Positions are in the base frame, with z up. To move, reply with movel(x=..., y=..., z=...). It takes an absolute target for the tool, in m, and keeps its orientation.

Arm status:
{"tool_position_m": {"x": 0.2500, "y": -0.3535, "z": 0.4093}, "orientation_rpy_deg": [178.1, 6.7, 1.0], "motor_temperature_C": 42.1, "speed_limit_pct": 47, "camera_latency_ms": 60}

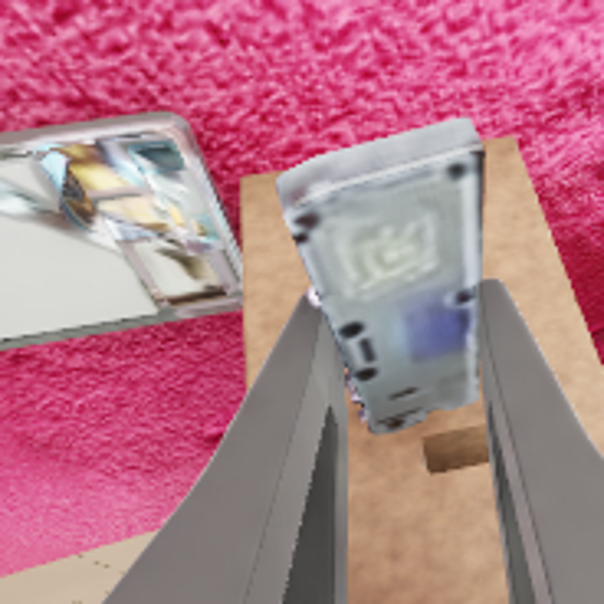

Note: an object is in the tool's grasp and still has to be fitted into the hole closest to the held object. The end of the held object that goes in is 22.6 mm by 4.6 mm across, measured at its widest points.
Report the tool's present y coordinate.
-0.3535 m
